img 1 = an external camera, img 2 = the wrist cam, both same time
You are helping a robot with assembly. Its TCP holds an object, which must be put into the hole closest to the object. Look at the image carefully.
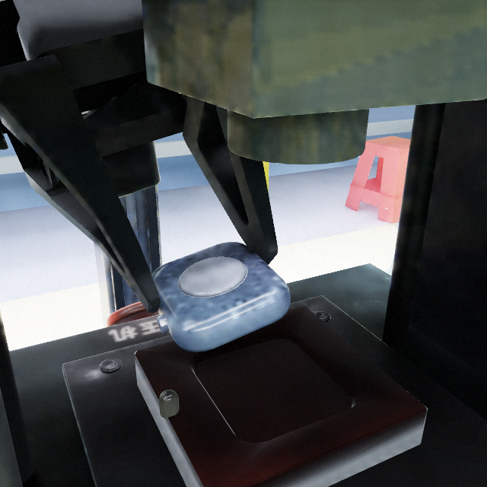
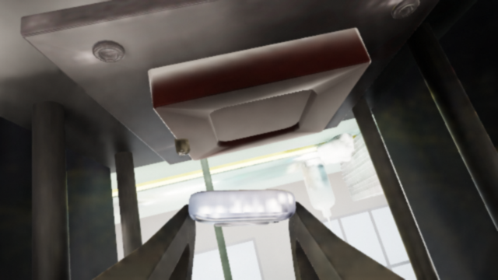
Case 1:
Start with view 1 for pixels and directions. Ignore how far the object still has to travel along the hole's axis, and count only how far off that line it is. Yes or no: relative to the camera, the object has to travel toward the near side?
No
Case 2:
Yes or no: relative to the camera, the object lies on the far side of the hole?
No
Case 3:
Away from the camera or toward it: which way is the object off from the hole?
toward
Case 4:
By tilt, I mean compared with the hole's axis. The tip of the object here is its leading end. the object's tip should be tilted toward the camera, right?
yes
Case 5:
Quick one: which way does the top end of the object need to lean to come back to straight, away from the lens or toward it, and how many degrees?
Away from the lens, 6°
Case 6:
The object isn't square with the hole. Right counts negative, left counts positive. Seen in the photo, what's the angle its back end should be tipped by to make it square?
-10°
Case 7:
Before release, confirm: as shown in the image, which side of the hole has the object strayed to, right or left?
Left
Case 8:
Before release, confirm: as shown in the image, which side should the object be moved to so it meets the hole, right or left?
Right
